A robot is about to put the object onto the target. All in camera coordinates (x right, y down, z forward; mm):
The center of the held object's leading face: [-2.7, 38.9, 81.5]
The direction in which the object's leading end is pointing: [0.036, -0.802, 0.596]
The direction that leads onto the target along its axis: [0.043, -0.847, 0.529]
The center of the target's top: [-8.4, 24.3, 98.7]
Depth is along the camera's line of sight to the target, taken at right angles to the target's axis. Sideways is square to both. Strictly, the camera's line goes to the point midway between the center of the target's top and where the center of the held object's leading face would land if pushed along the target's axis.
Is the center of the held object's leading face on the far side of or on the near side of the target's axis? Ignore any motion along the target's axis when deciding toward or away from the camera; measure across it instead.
near side

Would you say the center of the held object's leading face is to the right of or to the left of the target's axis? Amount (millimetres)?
right, 6.2 mm

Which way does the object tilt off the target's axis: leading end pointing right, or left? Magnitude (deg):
0 degrees

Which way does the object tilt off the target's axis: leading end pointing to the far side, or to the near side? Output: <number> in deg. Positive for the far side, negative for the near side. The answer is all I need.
5
